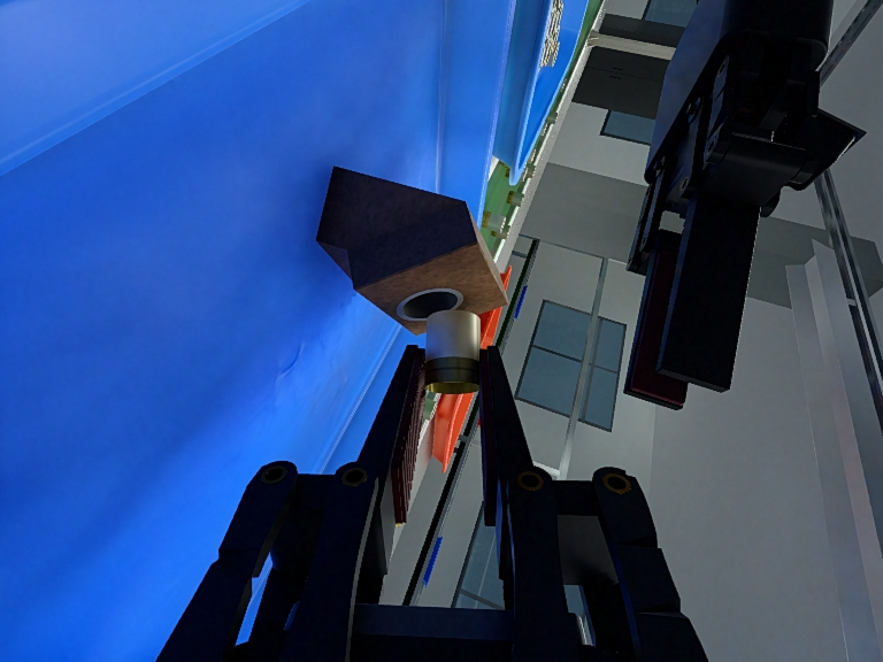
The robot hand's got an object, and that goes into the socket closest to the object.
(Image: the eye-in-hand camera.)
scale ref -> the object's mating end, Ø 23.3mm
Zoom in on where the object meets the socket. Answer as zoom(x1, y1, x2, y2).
zoom(360, 290, 500, 430)
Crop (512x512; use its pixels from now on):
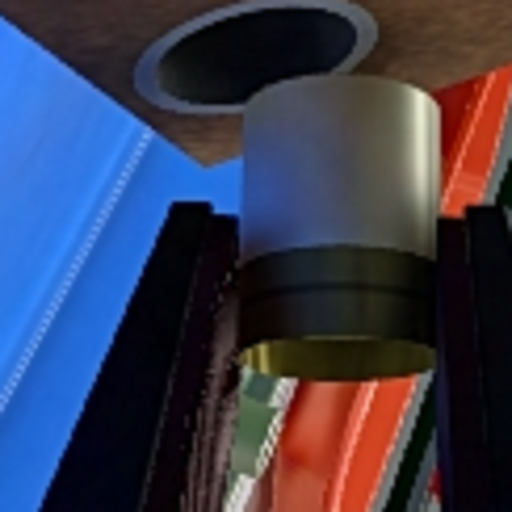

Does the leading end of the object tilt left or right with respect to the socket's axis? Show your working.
Leading end at x=341, y=111
30 mm back along its center line: x=341, y=360
If it were straight, that would be at x=402, y=352
The difference has a component of 61.4 px left
At about 8.97 px/mm, that's 61.4 / 8.97 = 6.8 mm
Its back end leans asin(6.8 / 30) = 13° that way, so its leading end points right
Answer: Right

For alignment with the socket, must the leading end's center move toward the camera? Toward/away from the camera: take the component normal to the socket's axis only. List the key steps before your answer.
Leading end at x=341, y=111, socket at x=256, y=58
Gap along the axis ≈ 6.5 mm
Pushed straight in, it lands at x=329, y=62
Its miss has a component of 21.3 px away from the camera
Scale that way ≈ 3.57 px/mm
Offset = 21.3 / 3.57 = 6.0 mm
Answer: Yes

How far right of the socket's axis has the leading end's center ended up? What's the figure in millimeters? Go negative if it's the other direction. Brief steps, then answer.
Leading end at x=341, y=111, socket at x=256, y=58
Gap along the axis ≈ 6.5 mm
Pushed straight in, it lands at x=329, y=62
Its miss has a component of 69.4 px right
Scale that way ≈ 8.46 px/mm
Offset = 69.4 / 8.46 = 8.2 mm
Answer: 8.2
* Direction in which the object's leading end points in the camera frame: [0.01, -0.94, 0.35]
